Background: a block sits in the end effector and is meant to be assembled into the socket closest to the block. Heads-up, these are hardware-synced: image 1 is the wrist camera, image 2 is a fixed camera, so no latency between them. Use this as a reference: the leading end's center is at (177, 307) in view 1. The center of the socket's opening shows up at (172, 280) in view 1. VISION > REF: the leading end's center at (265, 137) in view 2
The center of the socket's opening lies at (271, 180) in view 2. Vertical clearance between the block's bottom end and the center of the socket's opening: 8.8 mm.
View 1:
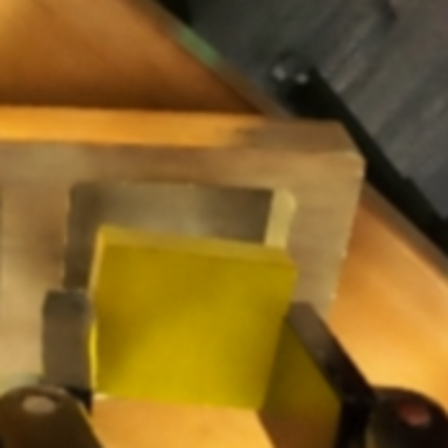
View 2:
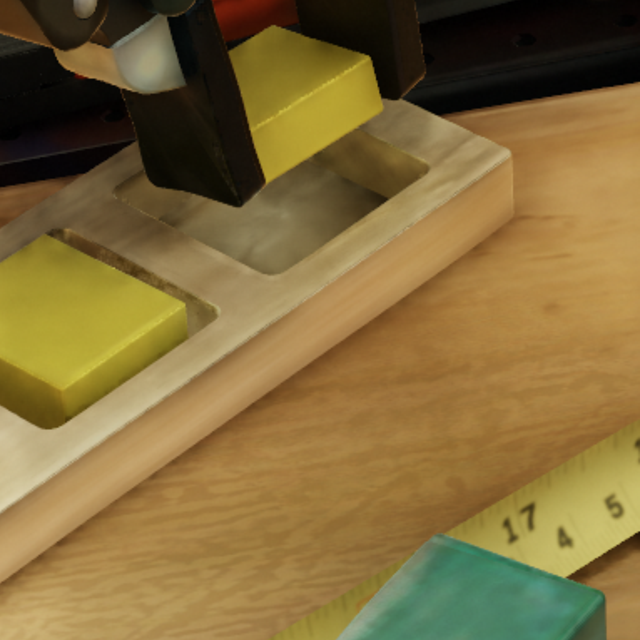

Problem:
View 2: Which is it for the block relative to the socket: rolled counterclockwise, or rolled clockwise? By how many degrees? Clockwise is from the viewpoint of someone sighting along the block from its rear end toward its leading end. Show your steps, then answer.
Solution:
Across its leading end, its midline runs from (192, 182) to (336, 93)
Matched to the socket, that would run from (197, 184) to (331, 92)
So it's rolled about 5° clockwise
=> clockwise, 5°
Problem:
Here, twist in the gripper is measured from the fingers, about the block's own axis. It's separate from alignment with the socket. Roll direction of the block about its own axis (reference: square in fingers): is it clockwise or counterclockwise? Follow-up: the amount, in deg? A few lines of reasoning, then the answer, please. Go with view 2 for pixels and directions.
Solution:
Across its leading end, its midline runs from (192, 182) to (336, 93)
Square in the fingers, that would run from (197, 184) to (332, 92)
So it's rolled about 4° clockwise
=> clockwise, 4°
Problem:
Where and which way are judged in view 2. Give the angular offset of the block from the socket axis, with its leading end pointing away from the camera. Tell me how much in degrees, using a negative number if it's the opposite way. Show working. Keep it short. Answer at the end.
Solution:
If it were straight, the block would be seen about 56° from end-on
It's seen about 64° from end-on
Its rear end leans 64 - 56 = 8° away from the camera, so its leading end points toward the camera
=> -8
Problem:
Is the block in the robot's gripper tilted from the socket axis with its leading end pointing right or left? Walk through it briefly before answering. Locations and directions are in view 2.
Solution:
Leading end at (265, 137)
10 mm back along its center line: (251, 84)
If it were straight, that would be at (261, 87)
The difference has a component of 9.5 px left
At about 6.13 px/mm, that's 9.5 / 6.13 = 1.5 mm
Its rear end leans asin(1.5 / 10) = 9° that way, so its leading end points right
=> right
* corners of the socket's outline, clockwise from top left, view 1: (69, 179), (296, 188), (259, 368), (54, 365)
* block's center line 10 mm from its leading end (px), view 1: (186, 331)
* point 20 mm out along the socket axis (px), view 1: (190, 347)
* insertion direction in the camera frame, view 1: [0.02, -0.52, 0.85]
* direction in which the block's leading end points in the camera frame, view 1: [0.04, -0.34, 0.94]
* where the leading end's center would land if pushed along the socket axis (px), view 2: (269, 181)
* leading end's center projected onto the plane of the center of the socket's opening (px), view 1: (170, 279)
